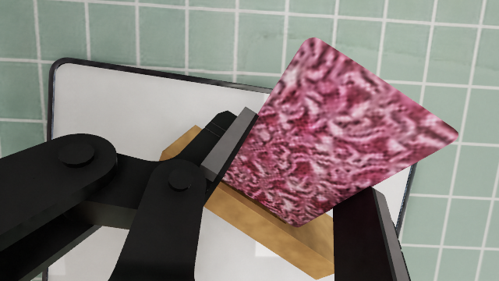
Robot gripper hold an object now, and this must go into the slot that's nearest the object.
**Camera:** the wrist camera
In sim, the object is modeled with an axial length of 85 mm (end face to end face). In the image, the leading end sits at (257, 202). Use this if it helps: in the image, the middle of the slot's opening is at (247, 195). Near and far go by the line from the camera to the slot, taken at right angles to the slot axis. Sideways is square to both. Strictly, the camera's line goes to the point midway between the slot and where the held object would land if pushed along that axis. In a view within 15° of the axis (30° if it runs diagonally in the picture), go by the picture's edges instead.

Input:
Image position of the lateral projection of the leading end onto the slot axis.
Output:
(249, 193)
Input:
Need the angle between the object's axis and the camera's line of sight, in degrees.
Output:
37
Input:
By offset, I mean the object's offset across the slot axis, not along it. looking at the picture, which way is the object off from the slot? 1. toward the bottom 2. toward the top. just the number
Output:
1
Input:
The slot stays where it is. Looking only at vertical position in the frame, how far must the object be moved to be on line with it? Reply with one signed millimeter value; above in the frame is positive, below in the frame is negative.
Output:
+6.8 mm
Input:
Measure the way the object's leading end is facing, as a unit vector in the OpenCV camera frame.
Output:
[-0.42, 0.62, 0.66]
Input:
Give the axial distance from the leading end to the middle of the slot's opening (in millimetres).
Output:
2.9
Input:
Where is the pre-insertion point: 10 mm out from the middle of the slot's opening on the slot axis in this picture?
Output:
(255, 187)
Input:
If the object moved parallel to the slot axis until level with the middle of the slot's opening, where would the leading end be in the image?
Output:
(254, 204)
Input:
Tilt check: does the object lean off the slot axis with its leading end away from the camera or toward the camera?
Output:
Away
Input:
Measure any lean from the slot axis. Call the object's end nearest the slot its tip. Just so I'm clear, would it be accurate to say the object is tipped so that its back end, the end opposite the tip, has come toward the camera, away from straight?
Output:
Yes
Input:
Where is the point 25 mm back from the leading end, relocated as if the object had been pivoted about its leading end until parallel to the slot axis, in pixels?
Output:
(282, 179)
